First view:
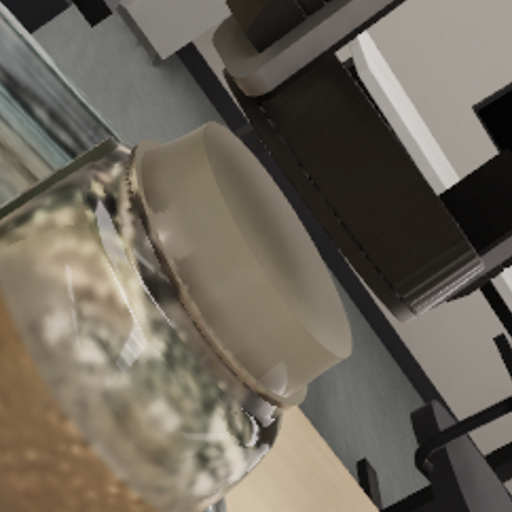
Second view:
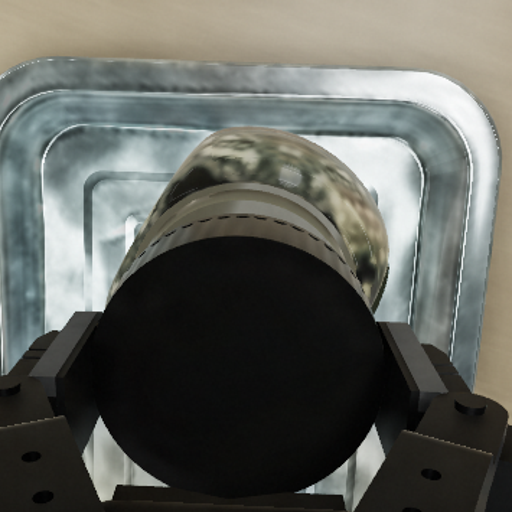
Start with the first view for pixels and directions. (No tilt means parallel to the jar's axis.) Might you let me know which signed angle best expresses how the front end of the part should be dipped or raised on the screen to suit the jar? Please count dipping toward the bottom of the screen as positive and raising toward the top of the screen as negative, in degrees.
-4.4°
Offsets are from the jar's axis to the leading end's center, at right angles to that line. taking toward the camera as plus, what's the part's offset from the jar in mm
-4.4 mm
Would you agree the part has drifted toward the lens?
No
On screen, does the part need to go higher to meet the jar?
No
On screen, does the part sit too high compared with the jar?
Yes
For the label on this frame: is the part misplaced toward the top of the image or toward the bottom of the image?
Top
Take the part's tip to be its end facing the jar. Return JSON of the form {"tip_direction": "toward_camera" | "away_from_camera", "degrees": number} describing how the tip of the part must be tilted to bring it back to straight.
{"tip_direction": "away_from_camera", "degrees": 5.5}
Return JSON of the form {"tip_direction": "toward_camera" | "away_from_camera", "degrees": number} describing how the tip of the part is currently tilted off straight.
{"tip_direction": "toward_camera", "degrees": 5.5}
